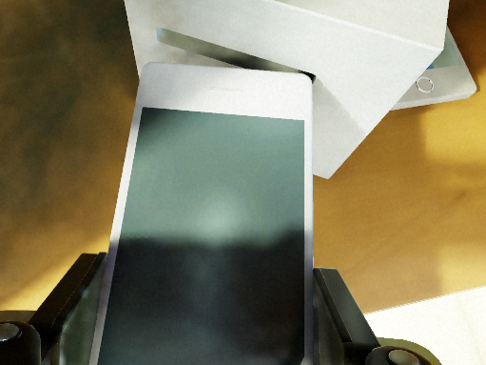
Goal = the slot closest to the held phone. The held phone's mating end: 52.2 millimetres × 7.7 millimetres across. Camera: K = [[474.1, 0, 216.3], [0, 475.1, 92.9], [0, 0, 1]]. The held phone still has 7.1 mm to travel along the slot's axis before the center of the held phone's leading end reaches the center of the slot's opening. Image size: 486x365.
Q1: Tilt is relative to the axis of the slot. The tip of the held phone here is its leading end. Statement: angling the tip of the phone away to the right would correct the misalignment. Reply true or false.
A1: true

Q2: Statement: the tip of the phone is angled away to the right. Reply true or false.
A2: false

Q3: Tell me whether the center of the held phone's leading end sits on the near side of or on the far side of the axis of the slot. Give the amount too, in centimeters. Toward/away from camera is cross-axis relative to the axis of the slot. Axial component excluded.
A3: near side, 0.25 cm

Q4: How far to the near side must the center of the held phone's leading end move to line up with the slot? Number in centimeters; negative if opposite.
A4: -0.25

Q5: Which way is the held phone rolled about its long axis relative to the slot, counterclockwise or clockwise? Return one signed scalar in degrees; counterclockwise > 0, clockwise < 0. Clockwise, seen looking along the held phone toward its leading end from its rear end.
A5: 0.8

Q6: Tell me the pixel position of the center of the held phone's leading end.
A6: (227, 71)

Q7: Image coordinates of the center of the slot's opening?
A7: (233, 57)

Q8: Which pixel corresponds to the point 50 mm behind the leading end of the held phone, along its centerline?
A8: (214, 235)

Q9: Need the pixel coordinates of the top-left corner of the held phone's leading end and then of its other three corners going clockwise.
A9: (146, 58), (310, 73), (305, 84), (148, 70)

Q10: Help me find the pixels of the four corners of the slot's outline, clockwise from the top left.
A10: (155, 25), (317, 75), (310, 88), (157, 41)

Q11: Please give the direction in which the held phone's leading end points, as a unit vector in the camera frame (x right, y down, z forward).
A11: [0.08, -0.88, 0.46]

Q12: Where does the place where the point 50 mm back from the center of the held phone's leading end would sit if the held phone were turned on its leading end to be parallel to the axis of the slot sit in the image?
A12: (171, 226)

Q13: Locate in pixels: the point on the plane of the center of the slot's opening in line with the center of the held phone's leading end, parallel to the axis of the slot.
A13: (234, 53)
